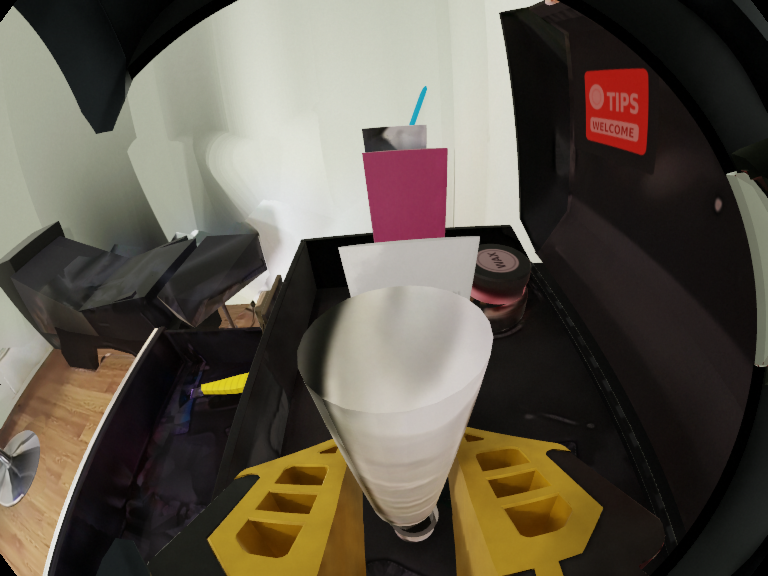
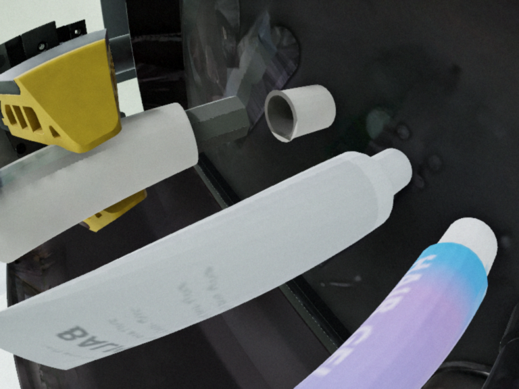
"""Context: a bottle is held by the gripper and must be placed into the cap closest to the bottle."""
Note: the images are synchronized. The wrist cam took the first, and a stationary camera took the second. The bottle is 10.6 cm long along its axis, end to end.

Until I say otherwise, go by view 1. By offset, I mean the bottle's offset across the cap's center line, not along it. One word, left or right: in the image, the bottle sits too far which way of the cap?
left

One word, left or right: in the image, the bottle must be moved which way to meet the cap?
right

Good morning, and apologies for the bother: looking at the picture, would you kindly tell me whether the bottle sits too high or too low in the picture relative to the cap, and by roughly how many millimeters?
Too low, by 2.6 mm

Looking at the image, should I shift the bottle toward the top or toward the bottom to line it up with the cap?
Shift it toward the top of the image.
